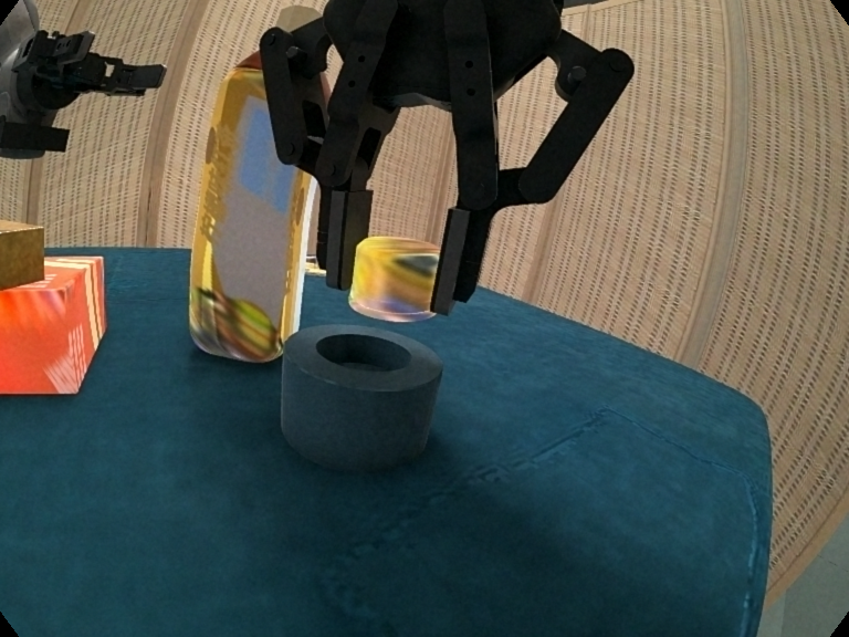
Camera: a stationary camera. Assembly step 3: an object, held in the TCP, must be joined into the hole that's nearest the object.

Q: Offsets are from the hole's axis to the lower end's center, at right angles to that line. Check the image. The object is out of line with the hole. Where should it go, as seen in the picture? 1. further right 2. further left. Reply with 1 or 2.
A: 2

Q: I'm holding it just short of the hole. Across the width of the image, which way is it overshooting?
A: To the right.

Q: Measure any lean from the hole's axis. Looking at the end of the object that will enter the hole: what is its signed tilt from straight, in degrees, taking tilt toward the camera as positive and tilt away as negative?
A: -9°

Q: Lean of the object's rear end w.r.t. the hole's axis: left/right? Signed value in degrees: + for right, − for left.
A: -3

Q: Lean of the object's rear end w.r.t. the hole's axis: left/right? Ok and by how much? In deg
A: 3° left
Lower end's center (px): (393, 303)
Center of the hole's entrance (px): (364, 350)
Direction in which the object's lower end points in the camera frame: [-0.15, 0.90, 0.40]
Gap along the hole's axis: 21.4 mm
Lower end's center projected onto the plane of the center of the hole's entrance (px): (385, 354)
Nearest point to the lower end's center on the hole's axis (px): (371, 300)
